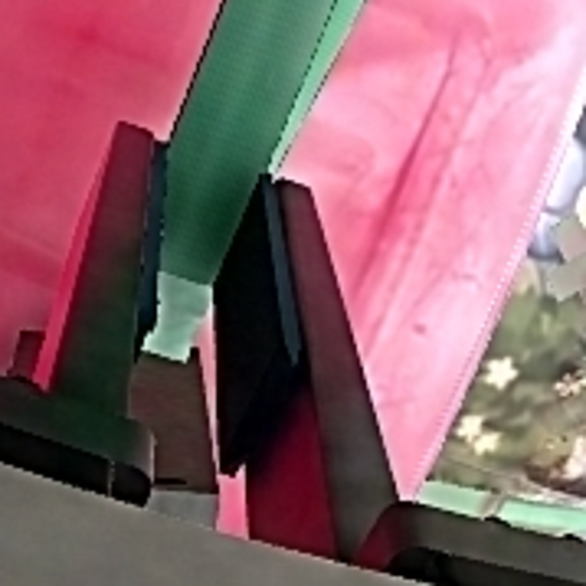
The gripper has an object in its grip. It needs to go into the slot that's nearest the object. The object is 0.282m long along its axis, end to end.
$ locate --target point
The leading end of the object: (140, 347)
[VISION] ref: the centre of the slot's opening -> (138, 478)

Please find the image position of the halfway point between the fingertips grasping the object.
(194, 209)
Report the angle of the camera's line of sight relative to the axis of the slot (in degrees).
63°
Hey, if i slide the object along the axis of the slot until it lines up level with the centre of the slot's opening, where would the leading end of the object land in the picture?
(124, 487)
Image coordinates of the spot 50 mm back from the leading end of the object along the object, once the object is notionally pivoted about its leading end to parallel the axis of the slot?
(173, 37)
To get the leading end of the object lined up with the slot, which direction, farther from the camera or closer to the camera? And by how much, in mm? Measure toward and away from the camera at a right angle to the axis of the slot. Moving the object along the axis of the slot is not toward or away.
farther, 4 mm
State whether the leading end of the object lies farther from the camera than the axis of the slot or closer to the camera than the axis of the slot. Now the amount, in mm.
closer, 4 mm
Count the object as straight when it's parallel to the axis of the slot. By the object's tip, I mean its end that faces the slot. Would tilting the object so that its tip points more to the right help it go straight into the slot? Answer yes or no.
yes
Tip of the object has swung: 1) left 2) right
1
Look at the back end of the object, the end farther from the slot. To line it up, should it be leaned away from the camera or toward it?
Away
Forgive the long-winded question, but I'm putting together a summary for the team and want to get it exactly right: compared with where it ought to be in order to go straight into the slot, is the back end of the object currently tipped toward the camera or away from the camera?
Toward
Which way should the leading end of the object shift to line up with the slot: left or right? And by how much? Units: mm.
right, 2 mm
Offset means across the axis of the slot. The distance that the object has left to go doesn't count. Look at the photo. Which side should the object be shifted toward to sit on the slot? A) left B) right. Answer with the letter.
B
